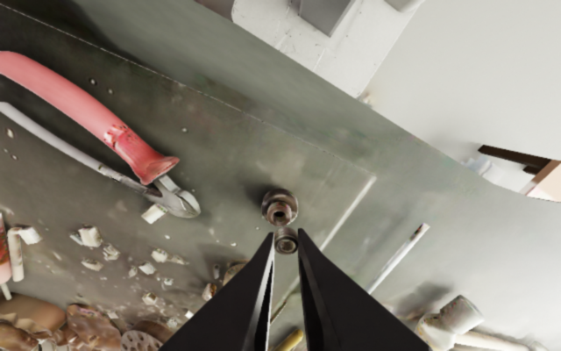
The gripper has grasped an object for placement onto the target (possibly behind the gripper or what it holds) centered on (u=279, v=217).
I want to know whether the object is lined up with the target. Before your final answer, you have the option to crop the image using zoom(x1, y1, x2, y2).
zoom(250, 170, 350, 270)
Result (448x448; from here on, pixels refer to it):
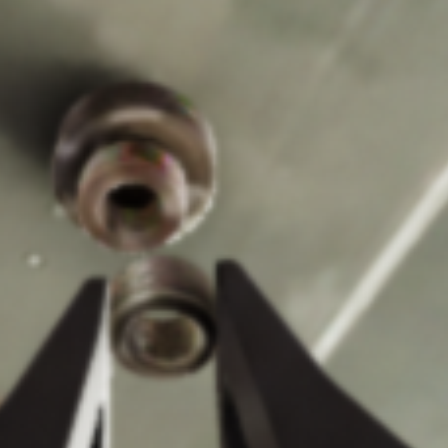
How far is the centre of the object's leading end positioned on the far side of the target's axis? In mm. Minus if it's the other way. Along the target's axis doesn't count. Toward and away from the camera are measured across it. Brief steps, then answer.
Leading end at (161, 294), target at (131, 211)
Gap along the axis ≈ 20.6 mm
Pushed straight on, it lands at (161, 209)
Its miss has a component of 3.2 px towards the camera
Scale that way ≈ 4.83 px/mm
Offset = 3.2 / 4.83 = 0.7 mm
=> -0.7
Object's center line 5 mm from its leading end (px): (162, 320)
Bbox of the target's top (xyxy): [76, 165, 187, 255]
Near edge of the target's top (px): (132, 164)
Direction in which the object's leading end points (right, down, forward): [0.02, -0.41, 0.91]
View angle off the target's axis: 36 deg
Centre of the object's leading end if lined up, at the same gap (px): (127, 296)
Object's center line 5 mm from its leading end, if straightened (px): (161, 319)
